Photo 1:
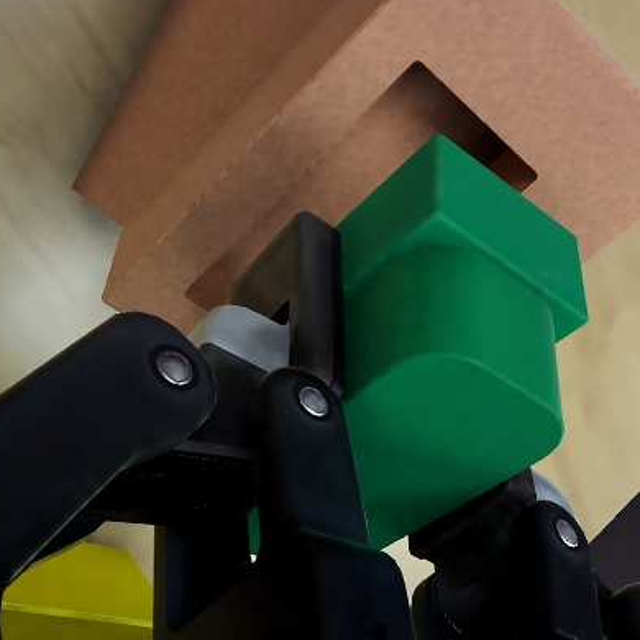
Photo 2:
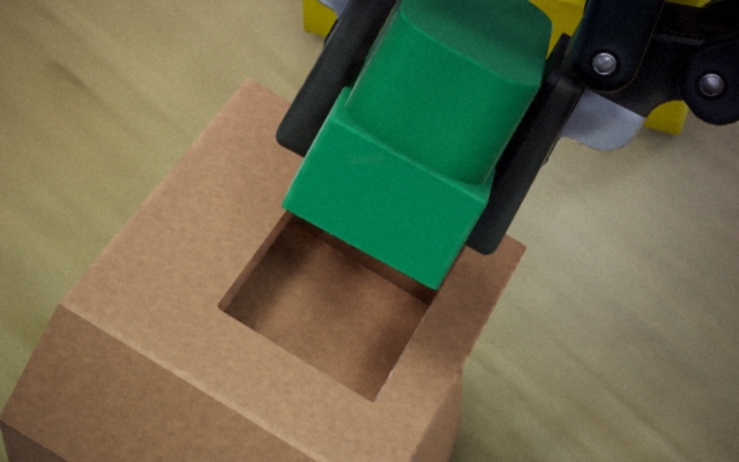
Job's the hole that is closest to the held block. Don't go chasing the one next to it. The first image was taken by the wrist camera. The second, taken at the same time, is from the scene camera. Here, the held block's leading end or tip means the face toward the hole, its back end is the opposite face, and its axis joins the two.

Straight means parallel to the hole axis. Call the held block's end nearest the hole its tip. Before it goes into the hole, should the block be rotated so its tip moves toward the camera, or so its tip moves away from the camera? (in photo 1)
It should be rotated so its tip moves away from the camera.

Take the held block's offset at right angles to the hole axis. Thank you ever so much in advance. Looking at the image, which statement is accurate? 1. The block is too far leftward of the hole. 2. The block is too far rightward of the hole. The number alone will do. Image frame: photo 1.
2

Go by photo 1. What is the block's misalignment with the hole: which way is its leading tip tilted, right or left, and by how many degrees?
Right, 8.9 degrees

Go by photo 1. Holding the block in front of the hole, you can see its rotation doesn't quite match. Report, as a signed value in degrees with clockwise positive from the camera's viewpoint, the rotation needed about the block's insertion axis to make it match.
+5.0 degrees

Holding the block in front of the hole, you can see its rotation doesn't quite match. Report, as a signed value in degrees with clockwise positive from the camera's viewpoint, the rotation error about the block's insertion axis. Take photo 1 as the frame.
-5.0 degrees
